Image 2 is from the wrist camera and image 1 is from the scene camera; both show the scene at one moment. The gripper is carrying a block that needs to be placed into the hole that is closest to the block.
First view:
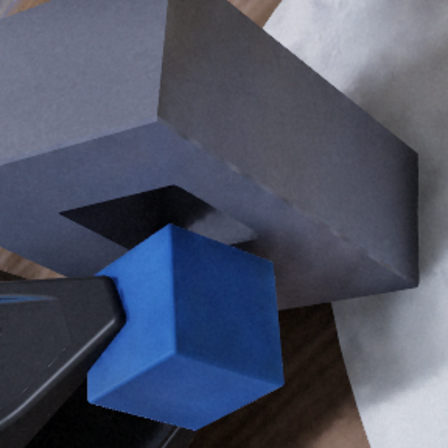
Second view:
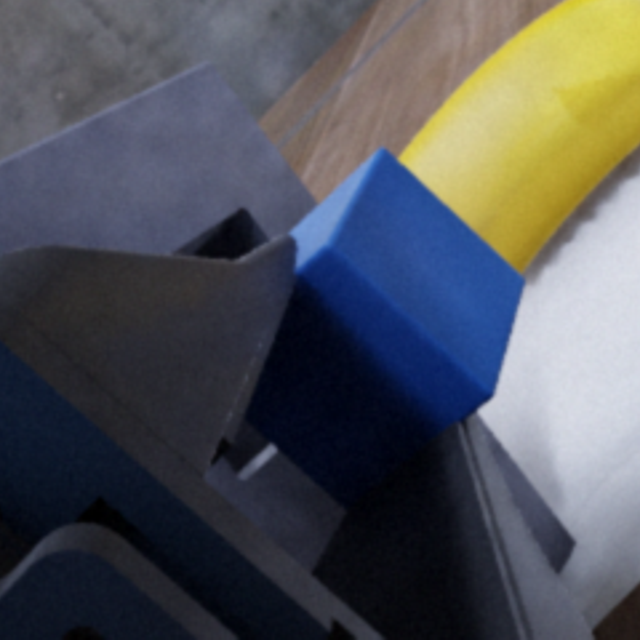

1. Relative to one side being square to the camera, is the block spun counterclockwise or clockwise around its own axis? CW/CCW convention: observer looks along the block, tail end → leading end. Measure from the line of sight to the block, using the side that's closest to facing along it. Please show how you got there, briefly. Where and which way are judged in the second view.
Across its leading end, its midline runs from x=225, y=312 to x=374, y=447
Square to the camera, that would run from x=235, y=301 to x=366, y=461
So it's rolled about 14° counterclockwise
So: Counterclockwise
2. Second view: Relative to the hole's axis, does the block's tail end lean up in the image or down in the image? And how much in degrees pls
3° up
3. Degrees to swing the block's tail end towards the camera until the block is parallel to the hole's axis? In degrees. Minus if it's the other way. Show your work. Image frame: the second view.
Leading end at x=300, y=380
20 mm back along its center line: x=404, y=289
If it were straight, that would be at x=396, y=309
The difference has a component of 21.2 px farther from the camera
At about 5.71 px/mm, that's 21.2 / 5.71 = 3.7 mm
Its tail end leans asin(3.7 / 20) = 11° that way, so its leading end points closer to the camera
So: +11
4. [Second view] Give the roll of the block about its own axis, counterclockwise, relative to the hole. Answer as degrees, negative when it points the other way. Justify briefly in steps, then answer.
Across its leading end, its midline runs from x=225, y=312 to x=374, y=447
Matched to the hole, that would run from x=235, y=301 to x=366, y=461
So it's rolled about 14° counterclockwise
So: +14
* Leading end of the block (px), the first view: x=180, y=269
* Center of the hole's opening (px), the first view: x=162, y=225
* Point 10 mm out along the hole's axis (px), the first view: x=157, y=275
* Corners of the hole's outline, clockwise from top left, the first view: x=56, y=212, x=175, y=184, x=265, y=237, x=150, y=260
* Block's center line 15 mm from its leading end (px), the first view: x=183, y=340
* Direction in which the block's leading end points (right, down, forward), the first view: [-0.06, -0.83, 0.56]
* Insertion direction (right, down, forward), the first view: [0.06, -0.90, 0.43]
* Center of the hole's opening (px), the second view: x=243, y=334
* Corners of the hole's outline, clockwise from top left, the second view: x=105, y=295, x=244, y=206, x=366, y=369, x=242, y=482
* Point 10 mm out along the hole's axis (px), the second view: x=286, y=299
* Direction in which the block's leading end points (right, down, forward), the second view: [-0.67, 0.65, 0.37]
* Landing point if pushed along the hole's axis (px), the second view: x=276, y=398
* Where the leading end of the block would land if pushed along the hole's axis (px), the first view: x=182, y=242
